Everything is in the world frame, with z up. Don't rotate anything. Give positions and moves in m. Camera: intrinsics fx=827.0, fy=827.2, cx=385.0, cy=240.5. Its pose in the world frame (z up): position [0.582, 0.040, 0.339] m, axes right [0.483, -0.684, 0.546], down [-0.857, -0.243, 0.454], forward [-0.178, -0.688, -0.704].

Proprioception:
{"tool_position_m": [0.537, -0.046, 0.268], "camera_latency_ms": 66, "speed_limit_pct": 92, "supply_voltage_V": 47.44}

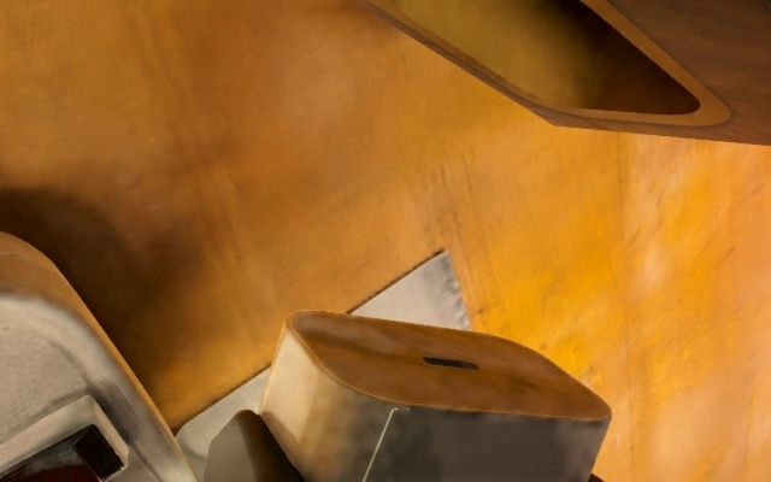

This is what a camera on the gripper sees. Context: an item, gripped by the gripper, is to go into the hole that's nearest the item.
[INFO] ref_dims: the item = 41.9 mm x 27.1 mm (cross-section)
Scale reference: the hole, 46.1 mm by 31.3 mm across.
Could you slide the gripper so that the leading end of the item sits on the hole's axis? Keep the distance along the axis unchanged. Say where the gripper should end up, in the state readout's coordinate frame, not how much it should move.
[0.535, -0.052, 0.263]
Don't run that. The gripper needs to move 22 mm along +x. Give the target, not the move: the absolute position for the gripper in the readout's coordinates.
[0.559, -0.046, 0.268]
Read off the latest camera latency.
66 ms
